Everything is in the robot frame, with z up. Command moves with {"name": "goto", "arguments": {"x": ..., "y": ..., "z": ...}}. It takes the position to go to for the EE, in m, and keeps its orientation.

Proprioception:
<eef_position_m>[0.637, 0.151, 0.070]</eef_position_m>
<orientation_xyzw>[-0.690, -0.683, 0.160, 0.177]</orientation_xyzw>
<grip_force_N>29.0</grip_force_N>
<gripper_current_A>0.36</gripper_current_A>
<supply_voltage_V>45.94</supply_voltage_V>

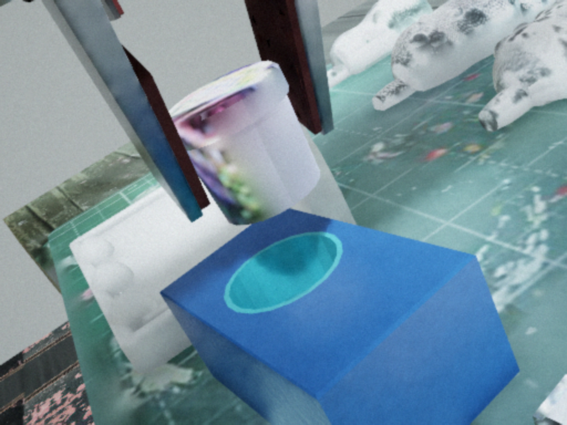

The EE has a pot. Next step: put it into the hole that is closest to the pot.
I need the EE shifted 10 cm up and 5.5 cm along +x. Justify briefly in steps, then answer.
Now at [0.637, 0.151, 0.070]
Move by [0.055, 0.000, 0.100]
x: 0.637 + 0.055 = 0.692
y: 0.151 + 0.000 = 0.151
z: 0.070 + 0.100 = 0.170
=> {"name": "goto", "arguments": {"x": 0.692, "y": 0.151, "z": 0.170}}

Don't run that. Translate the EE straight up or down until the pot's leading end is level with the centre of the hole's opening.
{"name": "goto", "arguments": {"x": 0.637, "y": 0.151, "z": 0.052}}
